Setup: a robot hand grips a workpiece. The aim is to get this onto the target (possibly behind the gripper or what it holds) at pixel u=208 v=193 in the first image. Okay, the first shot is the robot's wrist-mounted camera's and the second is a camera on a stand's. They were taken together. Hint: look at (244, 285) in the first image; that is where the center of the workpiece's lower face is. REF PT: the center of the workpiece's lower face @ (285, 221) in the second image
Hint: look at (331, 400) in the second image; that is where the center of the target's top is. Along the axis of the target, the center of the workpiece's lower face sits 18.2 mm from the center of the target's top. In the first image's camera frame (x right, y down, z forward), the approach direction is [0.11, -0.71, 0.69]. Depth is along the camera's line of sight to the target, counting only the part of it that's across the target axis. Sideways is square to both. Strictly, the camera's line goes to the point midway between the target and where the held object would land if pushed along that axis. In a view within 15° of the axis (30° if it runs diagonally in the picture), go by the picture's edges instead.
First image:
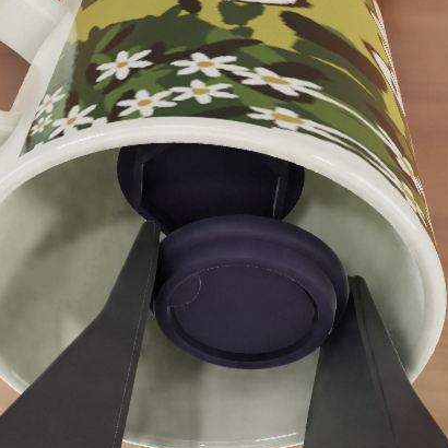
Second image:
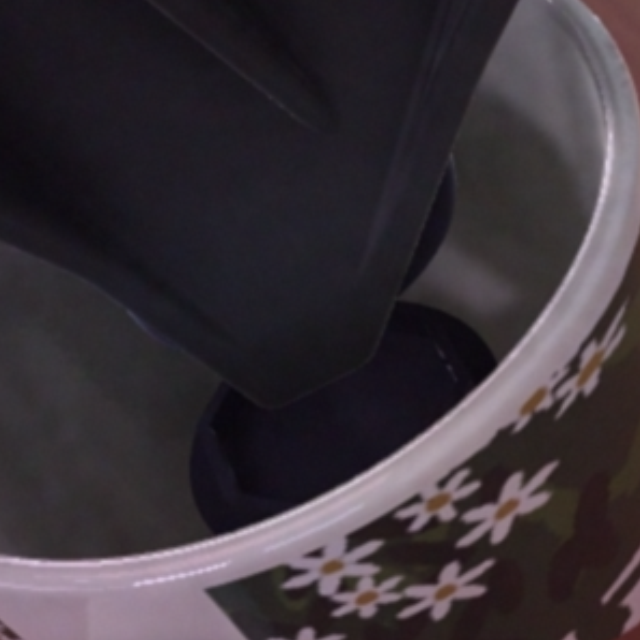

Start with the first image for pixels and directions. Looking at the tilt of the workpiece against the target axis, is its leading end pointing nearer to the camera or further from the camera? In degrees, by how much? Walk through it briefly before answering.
If it were straight, the workpiece would be seen about 48° from end-on
It's seen about 49° from end-on
Its tail end leans 49 - 48 = 1° further from the camera, so its leading end points nearer to the camera
Answer: 1° nearer

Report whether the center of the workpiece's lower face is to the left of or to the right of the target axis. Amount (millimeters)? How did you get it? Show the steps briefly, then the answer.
Leading end at (244, 285), target at (208, 193)
Gap along the axis ≈ 18.2 mm
Pushed straight on, it lands at (248, 214)
Its miss has a component of 41.1 px to the right
Scale that way ≈ 5.32 px/mm
Offset = 41.1 / 5.32 = 7.7 mm
Answer: 7.7 mm right

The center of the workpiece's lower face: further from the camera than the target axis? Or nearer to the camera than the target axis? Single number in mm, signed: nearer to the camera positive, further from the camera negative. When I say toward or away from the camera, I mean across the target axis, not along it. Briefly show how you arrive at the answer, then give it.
The first image: leading end at (244, 285), target at (208, 193)
The second image: leading end at (285, 221), target at (331, 400)
Let g be the gap along the axis, d the offset away from the first image's camera, and s the offset to the right in the first image
s ≈ 7.7 mm
In the first image it looks 15.7 mm out along the axis: 0.68 g + 0.73 d - 0.02 s = 15.7
In the second image it looks 4.9 mm across the axis (right is positive): 1.0 d + 0.01 s = 4.9
Solving: g = 18.1 mm, d = 4.8 mm
Answer: -4.8
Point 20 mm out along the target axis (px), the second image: (261, 277)
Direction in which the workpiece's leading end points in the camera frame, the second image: [0.24, 0.64, 0.73]
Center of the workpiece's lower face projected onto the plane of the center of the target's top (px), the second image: (345, 334)
